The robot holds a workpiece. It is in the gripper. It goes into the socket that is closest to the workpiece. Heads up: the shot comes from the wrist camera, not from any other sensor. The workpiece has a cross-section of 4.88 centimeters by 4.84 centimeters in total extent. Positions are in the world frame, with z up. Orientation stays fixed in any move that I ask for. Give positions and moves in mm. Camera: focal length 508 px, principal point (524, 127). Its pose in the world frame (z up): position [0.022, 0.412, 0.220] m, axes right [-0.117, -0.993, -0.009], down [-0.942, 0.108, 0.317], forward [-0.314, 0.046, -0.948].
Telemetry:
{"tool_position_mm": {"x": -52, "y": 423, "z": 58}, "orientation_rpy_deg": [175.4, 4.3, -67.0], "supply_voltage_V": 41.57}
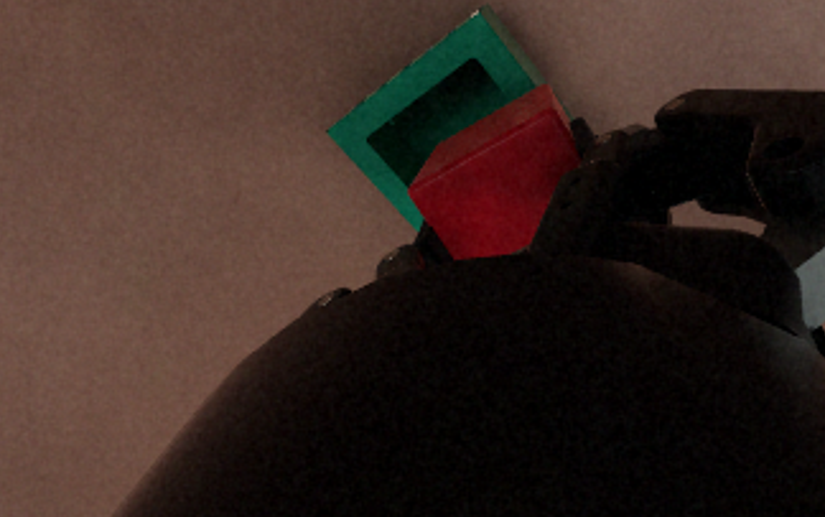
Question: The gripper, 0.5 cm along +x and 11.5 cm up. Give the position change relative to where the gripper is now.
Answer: {"x": 5, "y": 0, "z": 115}
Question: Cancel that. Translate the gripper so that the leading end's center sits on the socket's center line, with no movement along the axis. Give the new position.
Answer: {"x": -45, "y": 446, "z": 58}
